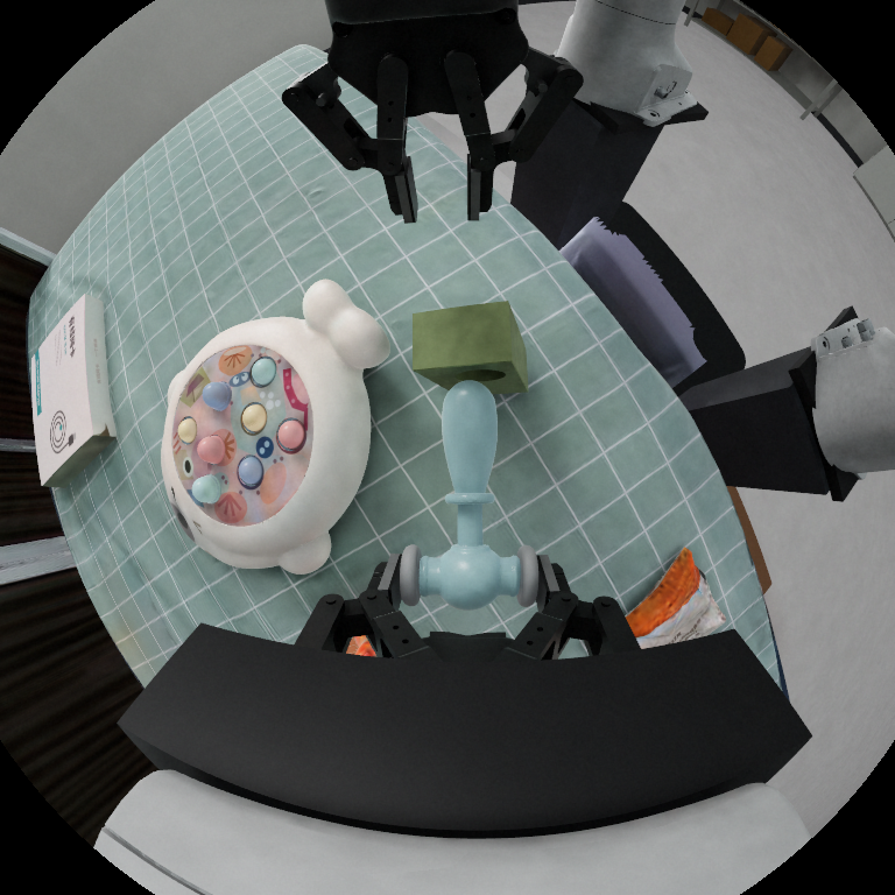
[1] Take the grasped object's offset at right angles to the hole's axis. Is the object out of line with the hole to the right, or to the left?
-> left

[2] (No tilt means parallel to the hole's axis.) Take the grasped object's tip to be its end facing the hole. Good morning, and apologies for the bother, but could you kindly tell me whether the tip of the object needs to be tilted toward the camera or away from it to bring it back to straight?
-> Toward
